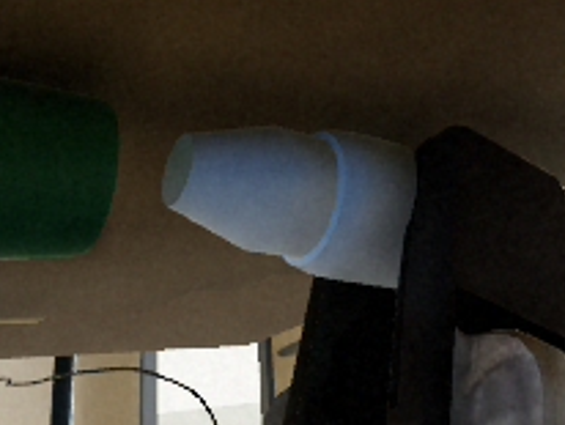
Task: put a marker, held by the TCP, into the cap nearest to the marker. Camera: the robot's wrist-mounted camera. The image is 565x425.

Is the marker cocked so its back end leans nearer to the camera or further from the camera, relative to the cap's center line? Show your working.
Leading end at (177, 169)
30 mm back along its center line: (396, 215)
If it were straight, that would be at (391, 189)
The difference has a component of 7.8 px nearer to the camera
At about 4.77 px/mm, that's 7.8 / 4.77 = 1.6 mm
Its back end leans asin(1.6 / 30) = 3° that way, so its leading end points further from the camera
Answer: Nearer
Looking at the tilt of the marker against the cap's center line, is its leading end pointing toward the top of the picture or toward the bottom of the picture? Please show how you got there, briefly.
Leading end at (177, 169)
30 mm back along its center line: (396, 215)
If it were straight, that would be at (391, 189)
The difference has a component of 25.5 px toward the bottom of the picture
At about 7.82 px/mm, that's 25.5 / 7.82 = 3.3 mm
Its back end leans asin(3.3 / 30) = 6° that way, so its leading end points toward the top of the picture
Answer: Up
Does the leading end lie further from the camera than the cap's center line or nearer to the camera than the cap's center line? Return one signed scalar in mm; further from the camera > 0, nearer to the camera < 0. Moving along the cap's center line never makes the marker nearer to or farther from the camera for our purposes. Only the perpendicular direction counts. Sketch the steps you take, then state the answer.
Leading end at (177, 169), cap at (91, 175)
Gap along the axis ≈ 8.2 mm
Pushed straight in, it lands at (101, 162)
Its miss has a component of 7.7 px nearer to the camera
Scale that way ≈ 3.08 px/mm
Offset = 7.7 / 3.08 = 2.5 mm
Answer: -2.5
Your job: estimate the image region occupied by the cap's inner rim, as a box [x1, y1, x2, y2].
[67, 105, 117, 247]
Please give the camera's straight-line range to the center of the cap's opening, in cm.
8.7 cm
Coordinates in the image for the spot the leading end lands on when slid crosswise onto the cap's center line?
(166, 181)
